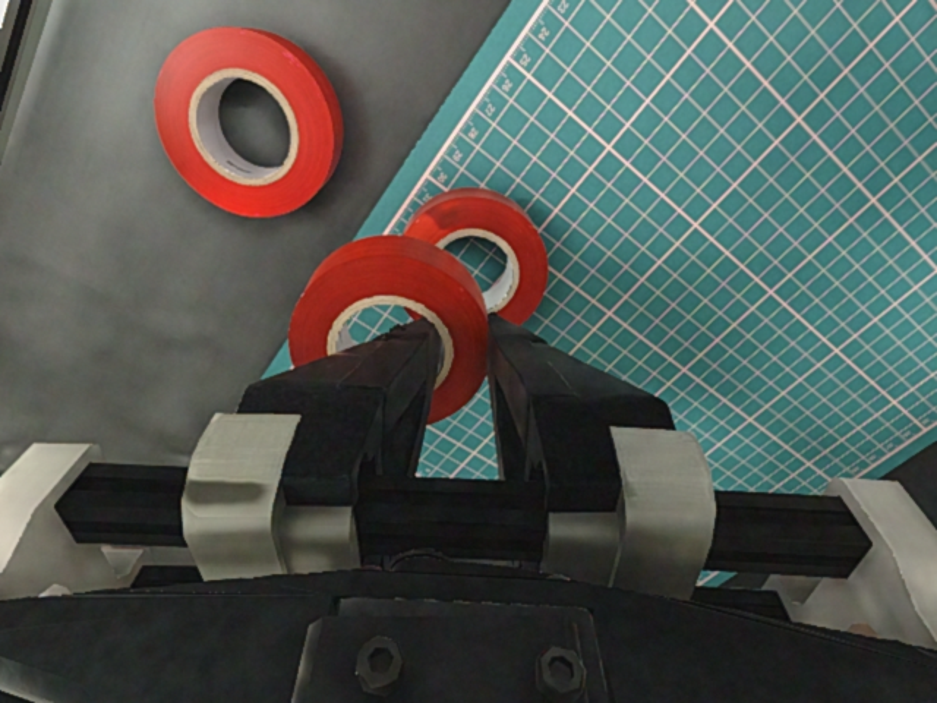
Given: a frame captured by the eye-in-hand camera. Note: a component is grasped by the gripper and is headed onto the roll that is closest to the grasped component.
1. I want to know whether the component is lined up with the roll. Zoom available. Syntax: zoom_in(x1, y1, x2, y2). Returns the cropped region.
zoom_in(120, 0, 600, 480)
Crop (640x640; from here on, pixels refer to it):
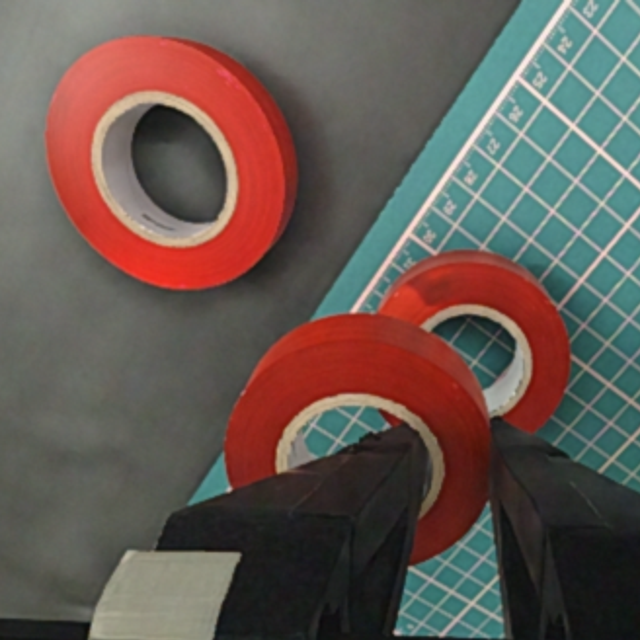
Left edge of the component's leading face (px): (242, 421)
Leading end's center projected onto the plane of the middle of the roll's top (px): (381, 370)

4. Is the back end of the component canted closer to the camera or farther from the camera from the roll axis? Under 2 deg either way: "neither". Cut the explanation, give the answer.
neither

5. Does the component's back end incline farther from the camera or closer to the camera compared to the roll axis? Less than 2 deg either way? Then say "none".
none
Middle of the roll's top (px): (467, 368)
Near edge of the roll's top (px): (478, 263)
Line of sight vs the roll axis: 22 deg

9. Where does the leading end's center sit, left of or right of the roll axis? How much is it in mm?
Left, 25 mm

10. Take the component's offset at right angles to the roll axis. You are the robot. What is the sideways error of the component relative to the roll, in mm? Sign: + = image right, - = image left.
-25 mm
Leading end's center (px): (368, 430)
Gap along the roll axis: 39 mm
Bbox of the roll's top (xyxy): [365, 264, 571, 457]

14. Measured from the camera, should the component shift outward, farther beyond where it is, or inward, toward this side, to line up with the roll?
Inward

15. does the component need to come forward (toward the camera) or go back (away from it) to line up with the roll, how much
forward, 3 mm
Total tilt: 1 deg
